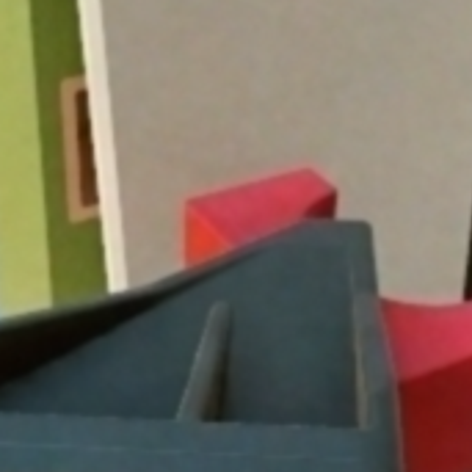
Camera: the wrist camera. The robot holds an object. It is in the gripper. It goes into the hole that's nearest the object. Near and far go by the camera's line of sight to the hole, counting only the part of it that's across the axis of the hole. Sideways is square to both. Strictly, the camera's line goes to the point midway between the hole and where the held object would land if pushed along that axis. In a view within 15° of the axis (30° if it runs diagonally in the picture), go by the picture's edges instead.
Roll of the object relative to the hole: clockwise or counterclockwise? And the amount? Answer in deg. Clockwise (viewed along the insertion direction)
1° clockwise
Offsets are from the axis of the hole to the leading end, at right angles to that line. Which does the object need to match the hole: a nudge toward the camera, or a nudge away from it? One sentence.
It needs a nudge away from the camera.
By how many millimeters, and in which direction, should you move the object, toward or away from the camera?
4 mm away from the camera
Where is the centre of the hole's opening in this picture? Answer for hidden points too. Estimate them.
(138, 137)
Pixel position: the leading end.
(244, 243)
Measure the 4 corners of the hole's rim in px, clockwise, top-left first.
(74, 90), (196, 64), (195, 178), (81, 208)
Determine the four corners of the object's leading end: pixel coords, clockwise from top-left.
(181, 198), (309, 164), (300, 284), (180, 322)
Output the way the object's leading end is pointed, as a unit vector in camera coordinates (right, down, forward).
[-0.47, -0.46, 0.75]
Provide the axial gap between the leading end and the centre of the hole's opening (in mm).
54
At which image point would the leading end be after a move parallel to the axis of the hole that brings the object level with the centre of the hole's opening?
(129, 128)
